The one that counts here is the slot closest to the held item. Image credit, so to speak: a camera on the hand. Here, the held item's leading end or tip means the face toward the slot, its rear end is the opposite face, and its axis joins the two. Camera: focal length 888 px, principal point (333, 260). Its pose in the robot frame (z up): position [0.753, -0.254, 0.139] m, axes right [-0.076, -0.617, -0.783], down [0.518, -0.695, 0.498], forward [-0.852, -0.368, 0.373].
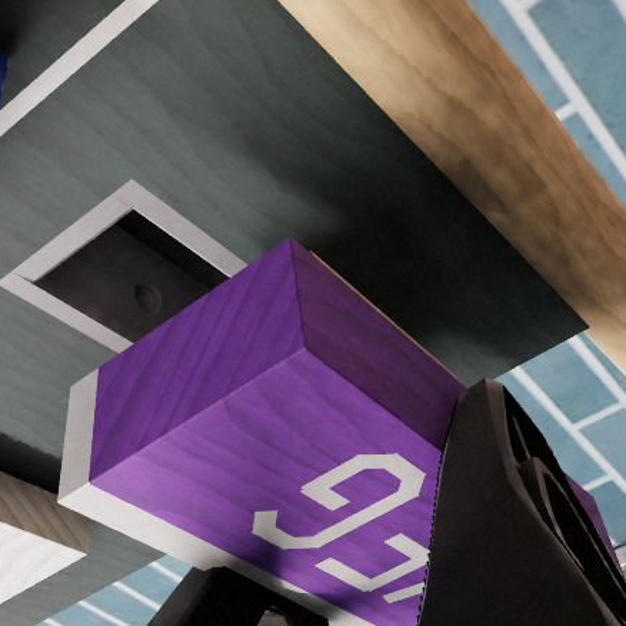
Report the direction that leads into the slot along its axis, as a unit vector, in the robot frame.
[-0.95, 0.31, 0.01]
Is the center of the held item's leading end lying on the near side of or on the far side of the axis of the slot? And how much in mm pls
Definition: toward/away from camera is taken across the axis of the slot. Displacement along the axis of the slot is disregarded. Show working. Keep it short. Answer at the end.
Leading end at (346, 340), slot at (189, 316)
Gap along the axis ≈ 7.5 mm
Pushed straight in, it lands at (339, 304)
Its miss has a component of 4.6 px to the far side
Scale that way ≈ 4.24 px/mm
Offset = 4.6 / 4.24 = 1.1 mm
Answer: 1.1 mm to the far side
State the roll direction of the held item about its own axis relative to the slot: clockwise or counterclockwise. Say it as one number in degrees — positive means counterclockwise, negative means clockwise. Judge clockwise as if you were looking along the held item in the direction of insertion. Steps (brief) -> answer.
Across its leading end, its midline runs from (305, 365) to (389, 314)
Matched to the slot, that would run from (305, 365) to (389, 313)
So it's rolled about 1° clockwise
Answer: -1
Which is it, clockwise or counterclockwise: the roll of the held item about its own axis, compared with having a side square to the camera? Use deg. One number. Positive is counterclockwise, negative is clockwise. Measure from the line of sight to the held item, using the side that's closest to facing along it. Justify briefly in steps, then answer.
Across its leading end, its midline runs from (305, 365) to (389, 314)
Square to the camera, that would run from (294, 350) to (398, 330)
So it's rolled about 30° counterclockwise
Answer: 30
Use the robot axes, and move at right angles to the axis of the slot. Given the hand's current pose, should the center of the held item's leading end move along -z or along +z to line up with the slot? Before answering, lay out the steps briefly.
Move right ≈ -23.7 mm, along [-0.20, -0.57, -0.80]
Move to the far side ≈ -1.1 mm, along [-0.24, -0.76, 0.60]
z: -23.7 × -0.8 + -1.1 × 0.6 = 18.3 mm
Answer: +z
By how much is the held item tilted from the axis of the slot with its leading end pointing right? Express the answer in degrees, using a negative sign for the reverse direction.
0
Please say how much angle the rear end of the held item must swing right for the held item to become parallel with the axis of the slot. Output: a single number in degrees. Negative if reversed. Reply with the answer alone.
0
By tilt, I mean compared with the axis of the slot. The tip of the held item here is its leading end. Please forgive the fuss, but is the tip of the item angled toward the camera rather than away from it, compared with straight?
No
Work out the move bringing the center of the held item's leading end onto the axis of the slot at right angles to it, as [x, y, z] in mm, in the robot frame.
[5.0, 14.3, 18.3]
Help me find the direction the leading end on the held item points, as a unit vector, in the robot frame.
[-0.96, 0.28, 0.04]
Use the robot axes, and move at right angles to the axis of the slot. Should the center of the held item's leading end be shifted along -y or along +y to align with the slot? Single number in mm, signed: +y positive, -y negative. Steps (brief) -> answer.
Move right ≈ -23.7 mm, along [-0.20, -0.57, -0.80]
Move to the far side ≈ -1.1 mm, along [-0.24, -0.76, 0.60]
y: -23.7 × -0.57 + -1.1 × -0.76 = 14.3 mm
Answer: 14.3
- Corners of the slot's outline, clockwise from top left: (36, 283), (133, 209), (322, 344), (232, 399)
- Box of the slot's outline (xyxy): [36, 209, 322, 399]
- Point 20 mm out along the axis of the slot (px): (191, 422)
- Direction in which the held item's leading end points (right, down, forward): [-0.13, -0.67, 0.73]
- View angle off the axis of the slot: 48°
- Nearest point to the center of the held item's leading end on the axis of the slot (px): (190, 353)
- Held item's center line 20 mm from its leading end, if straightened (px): (367, 452)
